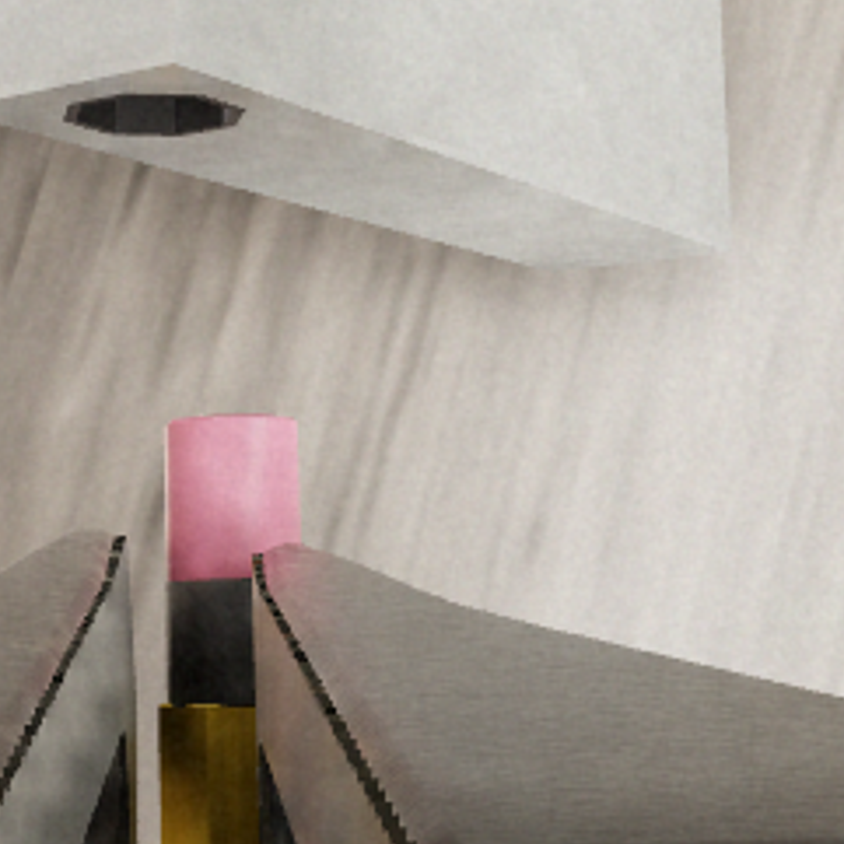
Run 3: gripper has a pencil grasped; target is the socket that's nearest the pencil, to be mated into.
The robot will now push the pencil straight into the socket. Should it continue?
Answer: No. Shift the pencil 4 mm left and 8 mm toward the camera. Then slide it straight in.
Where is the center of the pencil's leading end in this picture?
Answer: [229, 419]
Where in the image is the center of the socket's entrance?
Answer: [153, 115]
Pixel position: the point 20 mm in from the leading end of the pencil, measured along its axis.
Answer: [238, 772]
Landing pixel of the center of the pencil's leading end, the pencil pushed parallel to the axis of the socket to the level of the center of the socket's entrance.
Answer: [227, 147]
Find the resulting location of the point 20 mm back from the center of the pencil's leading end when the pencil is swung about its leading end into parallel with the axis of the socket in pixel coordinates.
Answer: [233, 772]
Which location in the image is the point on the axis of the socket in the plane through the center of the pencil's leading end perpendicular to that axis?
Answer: [154, 408]
